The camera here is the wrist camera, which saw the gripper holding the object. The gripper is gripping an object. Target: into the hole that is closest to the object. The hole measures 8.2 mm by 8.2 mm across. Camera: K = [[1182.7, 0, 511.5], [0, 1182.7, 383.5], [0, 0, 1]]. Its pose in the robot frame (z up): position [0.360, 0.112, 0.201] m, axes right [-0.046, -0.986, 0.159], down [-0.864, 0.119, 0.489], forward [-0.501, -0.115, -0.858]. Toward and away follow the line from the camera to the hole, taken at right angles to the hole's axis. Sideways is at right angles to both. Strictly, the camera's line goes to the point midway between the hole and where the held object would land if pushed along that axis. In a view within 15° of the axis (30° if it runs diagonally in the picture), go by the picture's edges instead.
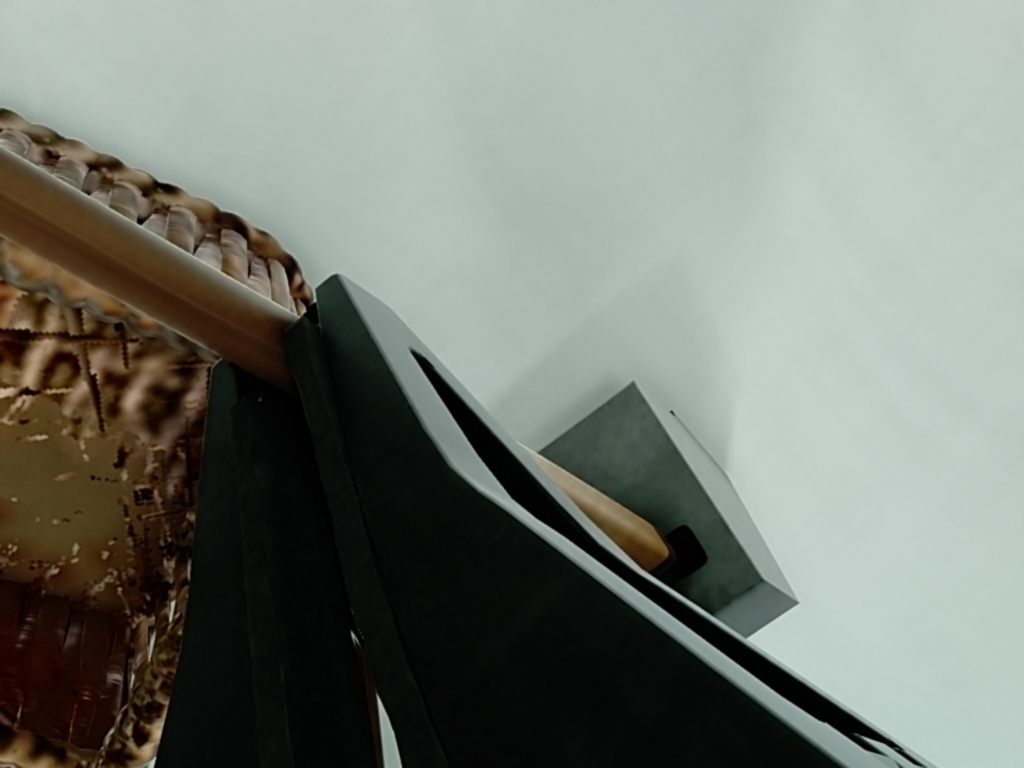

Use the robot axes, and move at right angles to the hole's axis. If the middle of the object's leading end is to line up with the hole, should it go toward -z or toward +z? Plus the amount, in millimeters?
+z, 1.0 mm

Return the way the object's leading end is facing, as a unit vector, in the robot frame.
[-0.71, -0.48, -0.51]

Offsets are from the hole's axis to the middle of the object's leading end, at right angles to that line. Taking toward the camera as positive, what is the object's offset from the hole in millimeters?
-2.6 mm

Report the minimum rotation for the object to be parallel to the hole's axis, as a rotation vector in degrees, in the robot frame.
[-1, 1, 0]

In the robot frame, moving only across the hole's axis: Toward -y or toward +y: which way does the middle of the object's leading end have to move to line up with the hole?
-y

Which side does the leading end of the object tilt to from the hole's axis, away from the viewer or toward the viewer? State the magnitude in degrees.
away, 1 deg

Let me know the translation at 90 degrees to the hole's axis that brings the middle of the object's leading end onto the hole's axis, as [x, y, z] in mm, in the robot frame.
[1.5, -3.1, 1.0]
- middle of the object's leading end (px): (652, 556)
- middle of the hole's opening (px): (678, 553)
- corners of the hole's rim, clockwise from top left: (648, 548), (685, 521), (710, 560), (671, 586)
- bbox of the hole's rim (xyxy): [648, 521, 710, 586]
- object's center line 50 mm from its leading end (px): (531, 488)
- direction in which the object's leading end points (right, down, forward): [0.43, 0.31, 0.85]
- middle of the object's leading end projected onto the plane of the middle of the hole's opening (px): (659, 559)
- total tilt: 1 deg
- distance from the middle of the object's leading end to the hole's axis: 3.6 mm
